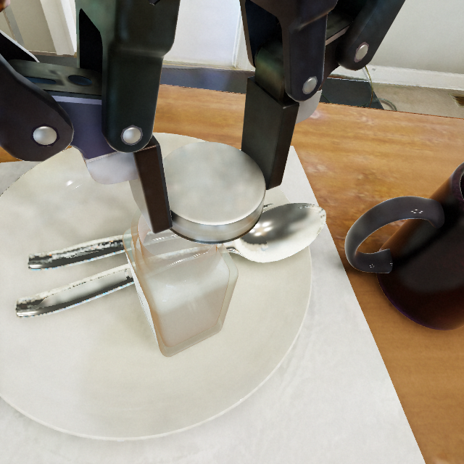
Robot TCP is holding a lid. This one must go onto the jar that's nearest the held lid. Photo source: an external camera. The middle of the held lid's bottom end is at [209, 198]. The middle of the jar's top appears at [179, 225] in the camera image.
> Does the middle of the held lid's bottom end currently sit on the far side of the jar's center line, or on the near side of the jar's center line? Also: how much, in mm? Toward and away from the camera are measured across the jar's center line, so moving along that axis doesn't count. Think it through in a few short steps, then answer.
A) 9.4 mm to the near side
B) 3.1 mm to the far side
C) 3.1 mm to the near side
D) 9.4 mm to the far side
Lower end at [209, 198], jar at [179, 225]
Gap along the axis ≈ 6.3 mm
Pushed straight on, it lands at [208, 207]
Its miss has a component of 18.7 px to the far side
Scale that way ≈ 1.99 px/mm
Offset = 18.7 / 1.99 = 9.4 mm
Answer: D
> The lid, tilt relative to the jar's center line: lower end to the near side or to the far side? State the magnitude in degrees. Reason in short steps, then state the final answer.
Lower end at [209, 198]
10 mm back along its center line: [211, 181]
If it were straight, that would be at [211, 181]
The difference has a component of 0.0 px to the near side
At about 2.0 px/mm, that's 0.0 / 2.0 = 0.0 mm
Its back end leans asin(0.0 / 10) = 0° that way
Answer: 0 deg
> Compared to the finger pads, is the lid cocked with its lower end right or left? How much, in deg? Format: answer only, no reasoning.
left, 1 deg
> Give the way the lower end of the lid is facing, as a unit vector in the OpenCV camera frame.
[-0.12, 0.54, 0.83]
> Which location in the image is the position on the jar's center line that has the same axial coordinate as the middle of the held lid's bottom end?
[178, 216]
